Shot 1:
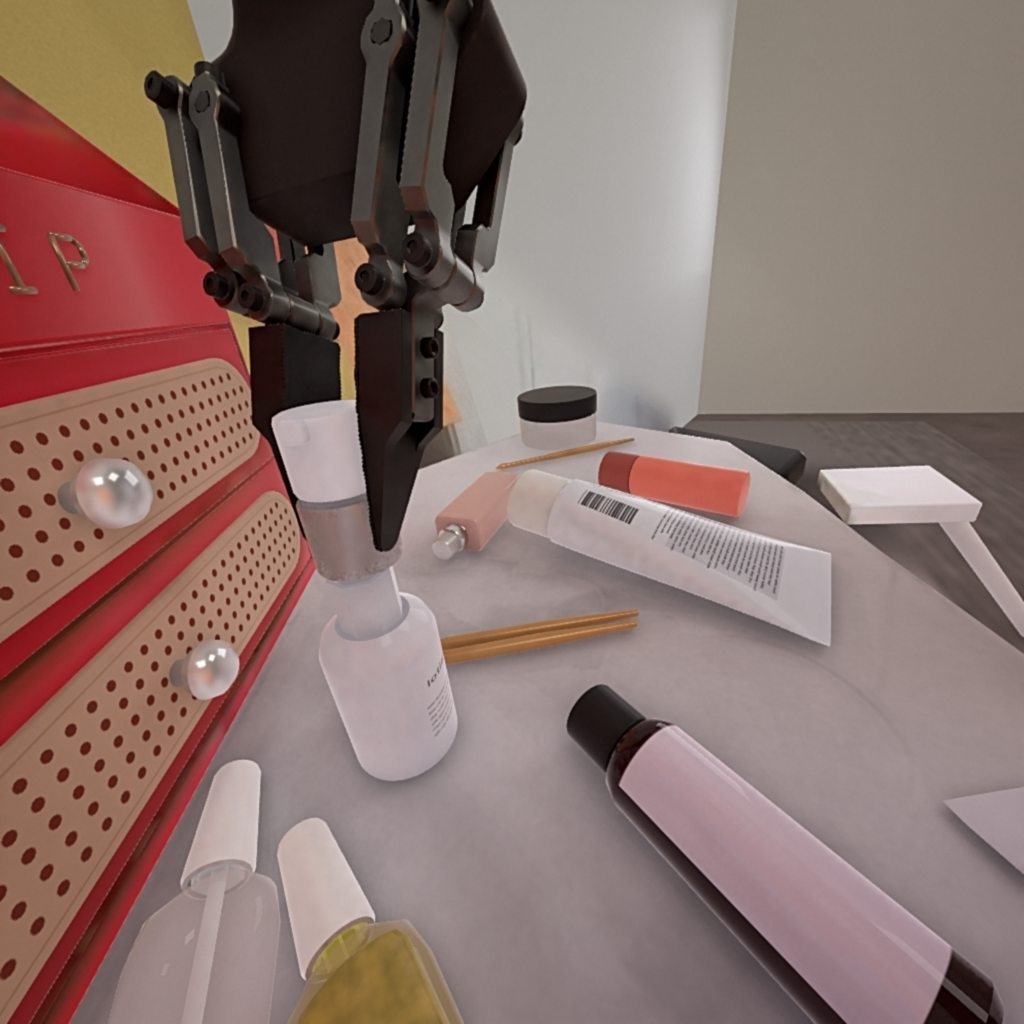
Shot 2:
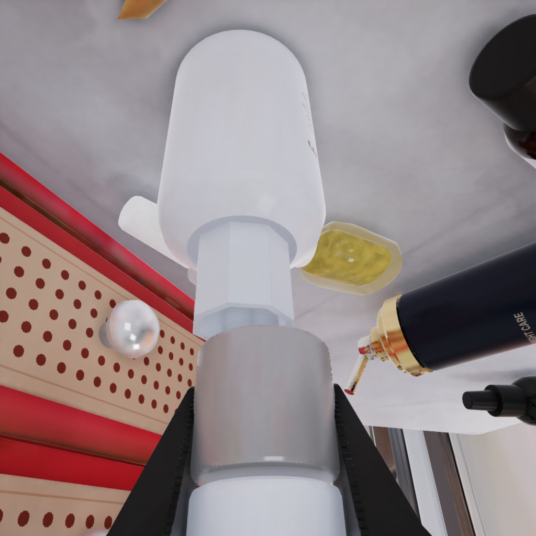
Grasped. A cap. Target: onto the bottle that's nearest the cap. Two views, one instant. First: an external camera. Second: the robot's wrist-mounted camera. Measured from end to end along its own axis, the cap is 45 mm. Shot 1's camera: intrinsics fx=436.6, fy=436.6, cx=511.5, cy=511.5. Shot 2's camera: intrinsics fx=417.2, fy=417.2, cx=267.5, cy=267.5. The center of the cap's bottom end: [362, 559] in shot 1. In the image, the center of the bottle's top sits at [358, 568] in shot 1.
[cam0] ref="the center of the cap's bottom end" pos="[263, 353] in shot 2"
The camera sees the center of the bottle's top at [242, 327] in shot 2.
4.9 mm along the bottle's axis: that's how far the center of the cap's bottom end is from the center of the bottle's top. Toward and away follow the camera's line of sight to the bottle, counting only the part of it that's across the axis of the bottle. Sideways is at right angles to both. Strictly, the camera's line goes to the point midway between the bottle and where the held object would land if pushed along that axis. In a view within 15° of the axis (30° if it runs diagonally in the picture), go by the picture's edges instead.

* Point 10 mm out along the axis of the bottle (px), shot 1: [350, 540]
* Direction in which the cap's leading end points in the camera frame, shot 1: [0.10, 0.91, 0.41]
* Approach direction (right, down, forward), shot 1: [0.09, 0.89, 0.45]
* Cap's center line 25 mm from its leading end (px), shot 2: [265, 502]
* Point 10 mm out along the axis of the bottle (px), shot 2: [242, 377]
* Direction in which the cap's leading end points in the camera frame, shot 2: [-0.02, -0.80, 0.60]
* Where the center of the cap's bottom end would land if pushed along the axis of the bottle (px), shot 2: [263, 330]
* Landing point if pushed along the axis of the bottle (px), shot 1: [366, 573]

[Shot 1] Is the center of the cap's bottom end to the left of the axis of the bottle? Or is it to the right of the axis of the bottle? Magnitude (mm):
Right, 1.7 mm

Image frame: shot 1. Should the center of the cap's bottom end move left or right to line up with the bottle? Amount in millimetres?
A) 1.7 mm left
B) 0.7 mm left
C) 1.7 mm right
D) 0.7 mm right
A

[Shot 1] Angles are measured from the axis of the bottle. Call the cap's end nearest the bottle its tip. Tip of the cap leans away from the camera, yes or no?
No

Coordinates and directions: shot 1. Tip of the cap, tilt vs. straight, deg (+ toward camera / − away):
2°

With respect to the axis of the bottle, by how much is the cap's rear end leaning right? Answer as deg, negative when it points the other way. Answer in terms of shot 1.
1

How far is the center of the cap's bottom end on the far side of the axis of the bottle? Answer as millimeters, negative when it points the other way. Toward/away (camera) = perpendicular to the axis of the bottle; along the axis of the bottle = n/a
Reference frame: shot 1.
-4.0

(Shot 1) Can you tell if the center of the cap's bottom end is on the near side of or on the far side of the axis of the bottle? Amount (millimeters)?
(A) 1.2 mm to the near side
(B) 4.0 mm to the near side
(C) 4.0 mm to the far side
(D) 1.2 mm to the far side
B
